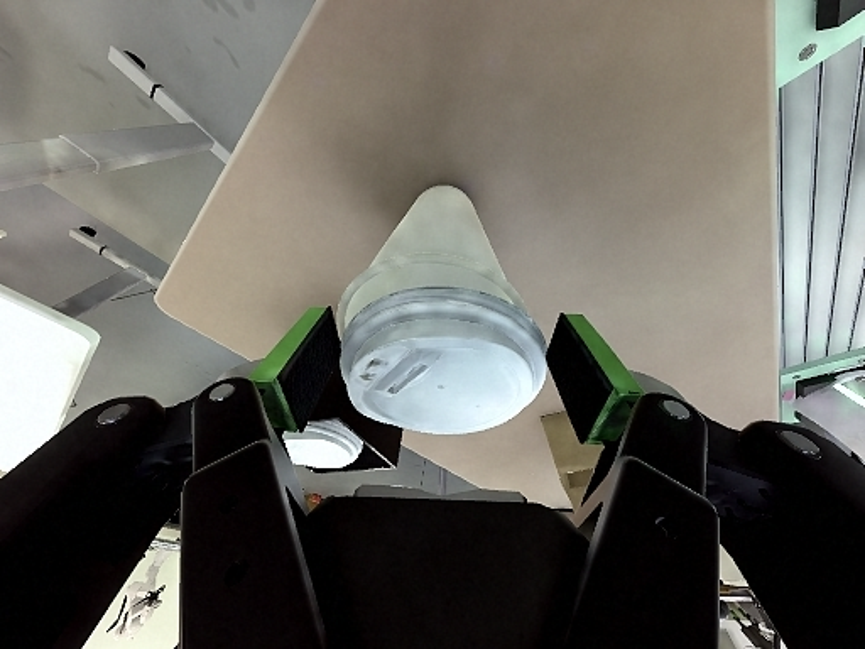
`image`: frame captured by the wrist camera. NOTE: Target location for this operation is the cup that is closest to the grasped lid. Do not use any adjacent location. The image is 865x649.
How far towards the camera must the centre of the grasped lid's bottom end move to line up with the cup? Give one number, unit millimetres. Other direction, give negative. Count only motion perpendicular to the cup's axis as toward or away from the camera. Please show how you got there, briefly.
Leading end at [441, 368], cup at [432, 344]
Gap along the axis ≈ 7.6 mm
Pushed straight on, it lands at [442, 356]
Its miss has a component of 11.2 px further from the camera
Scale that way ≈ 1.44 px/mm
Offset = 11.2 / 1.44 = 7.8 mm
Final answer: +7.8
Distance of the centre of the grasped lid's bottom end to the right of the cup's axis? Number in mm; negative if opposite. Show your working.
Leading end at [441, 368], cup at [432, 344]
Gap along the axis ≈ 7.6 mm
Pushed straight on, it lands at [442, 356]
Its miss has a component of 11.0 px to the right
Scale that way ≈ 2.1 px/mm
Offset = 11.0 / 2.1 = 5.2 mm
Final answer: +5.2
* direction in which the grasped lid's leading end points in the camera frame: [0.05, -0.68, 0.73]
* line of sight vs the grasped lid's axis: 52 degrees
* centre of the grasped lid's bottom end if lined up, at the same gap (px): [430, 356]
